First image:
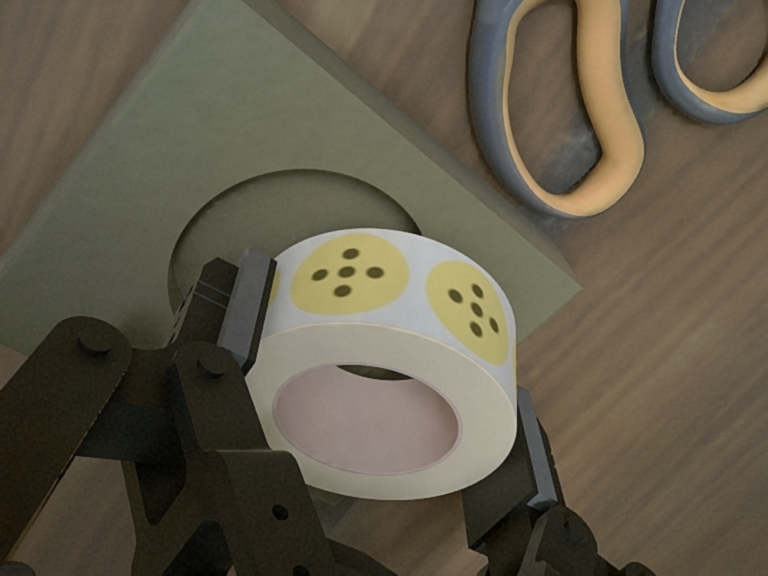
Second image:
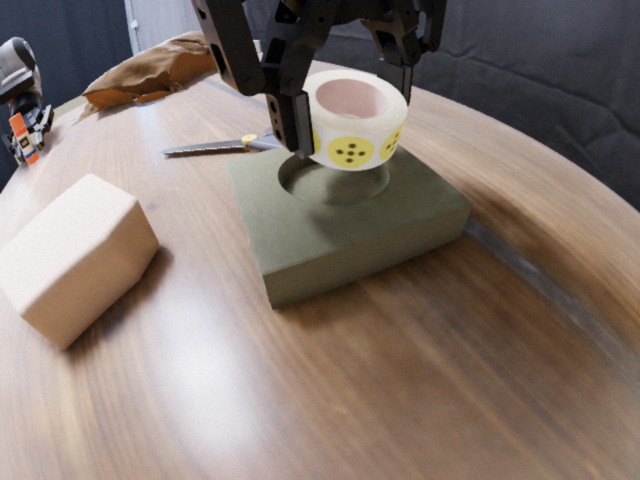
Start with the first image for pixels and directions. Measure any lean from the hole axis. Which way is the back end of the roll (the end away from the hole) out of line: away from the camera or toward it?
Away from the camera
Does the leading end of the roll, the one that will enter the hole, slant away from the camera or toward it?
toward
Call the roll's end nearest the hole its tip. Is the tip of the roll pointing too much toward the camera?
Yes
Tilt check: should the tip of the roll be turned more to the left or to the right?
left
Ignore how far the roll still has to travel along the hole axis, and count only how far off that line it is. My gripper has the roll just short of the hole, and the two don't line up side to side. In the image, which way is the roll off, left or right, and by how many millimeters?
Right, 17.6 mm
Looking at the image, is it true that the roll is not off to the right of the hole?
No
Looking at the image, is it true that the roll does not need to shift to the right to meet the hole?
Yes
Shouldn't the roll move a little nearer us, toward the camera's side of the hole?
Yes
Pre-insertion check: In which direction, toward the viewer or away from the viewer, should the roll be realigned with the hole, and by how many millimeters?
Toward the viewer, 2.8 mm
